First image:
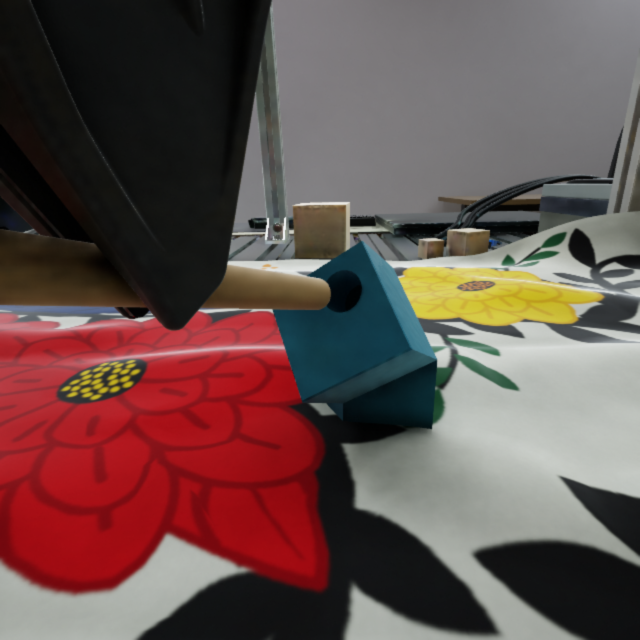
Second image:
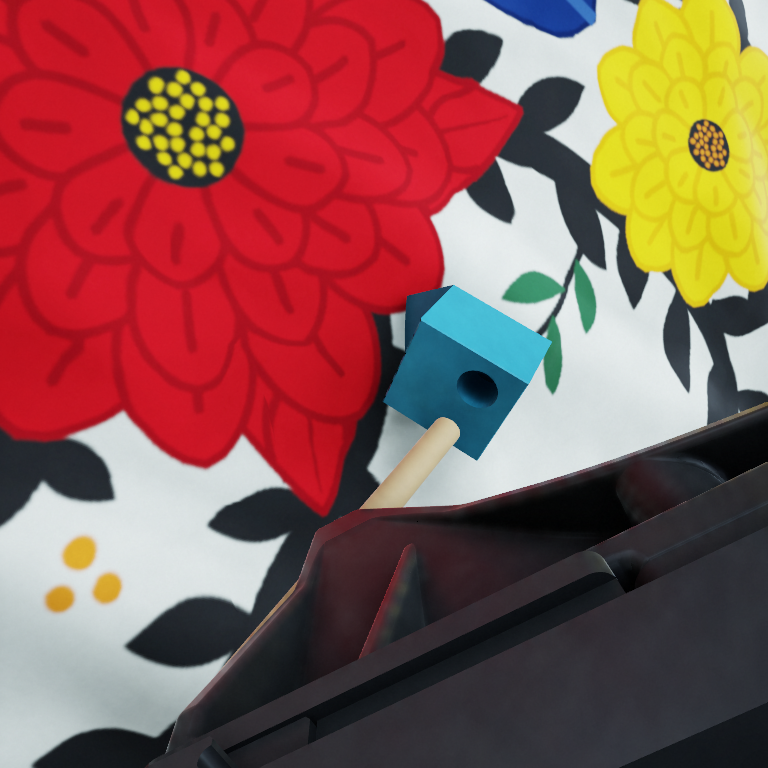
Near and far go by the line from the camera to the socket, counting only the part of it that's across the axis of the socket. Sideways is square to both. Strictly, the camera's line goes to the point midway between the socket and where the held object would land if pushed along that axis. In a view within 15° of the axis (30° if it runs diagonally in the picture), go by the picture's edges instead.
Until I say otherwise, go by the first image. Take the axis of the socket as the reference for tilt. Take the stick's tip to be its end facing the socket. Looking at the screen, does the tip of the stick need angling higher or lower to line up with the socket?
Lower
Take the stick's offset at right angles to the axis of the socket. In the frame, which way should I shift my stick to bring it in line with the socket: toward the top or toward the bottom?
top
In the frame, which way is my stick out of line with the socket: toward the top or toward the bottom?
bottom
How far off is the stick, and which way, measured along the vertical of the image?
3.6 mm toward the bottom
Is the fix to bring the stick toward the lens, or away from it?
Away from the lens, 3.4 mm.
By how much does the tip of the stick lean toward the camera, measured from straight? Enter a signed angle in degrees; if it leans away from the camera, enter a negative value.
-5.5°
